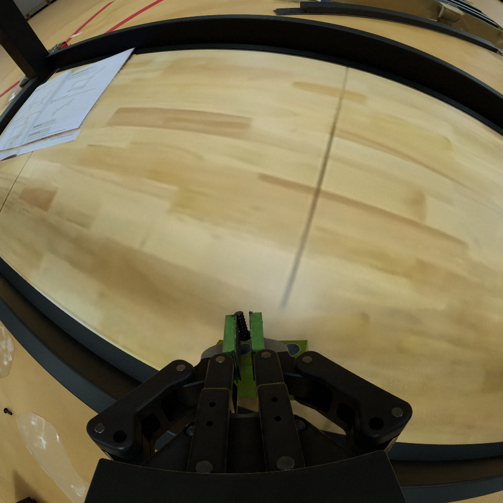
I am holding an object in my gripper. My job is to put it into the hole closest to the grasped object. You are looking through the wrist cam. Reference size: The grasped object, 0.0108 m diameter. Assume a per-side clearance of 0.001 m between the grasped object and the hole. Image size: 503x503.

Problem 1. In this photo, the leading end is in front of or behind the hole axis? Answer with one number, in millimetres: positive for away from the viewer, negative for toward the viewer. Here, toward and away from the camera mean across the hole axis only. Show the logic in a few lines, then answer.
Leading end at (245, 339), hole at (242, 349)
Gap along the axis ≈ 11.4 mm
Pushed straight in, it lands at (249, 352)
Its miss has a component of 4.7 px toward the viewer
Scale that way ≈ 0.86 px/mm
Offset = 4.7 / 0.86 = 5.5 mm
=> -5.5
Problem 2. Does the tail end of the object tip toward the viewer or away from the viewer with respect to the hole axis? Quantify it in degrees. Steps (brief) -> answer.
If it were straight, the object would be seen about 56° from end-on
It's seen about 62° from end-on
Its tail end leans 62 - 56 = 6° away from the viewer, so its leading end points toward the viewer
=> 6° away
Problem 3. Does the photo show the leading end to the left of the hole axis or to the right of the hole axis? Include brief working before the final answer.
Leading end at (245, 339), hole at (242, 349)
Gap along the axis ≈ 11.4 mm
Pushed straight in, it lands at (249, 352)
Its miss has a component of 5.4 px to the right
Scale that way ≈ 1.47 px/mm
Offset = 5.4 / 1.47 = 3.7 mm
=> Right
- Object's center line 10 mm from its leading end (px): (242, 325)
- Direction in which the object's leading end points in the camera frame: [0.23, 0.96, 0.15]
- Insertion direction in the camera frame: [0.20, 0.95, 0.26]
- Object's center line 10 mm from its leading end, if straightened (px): (242, 326)
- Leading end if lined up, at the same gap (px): (239, 336)
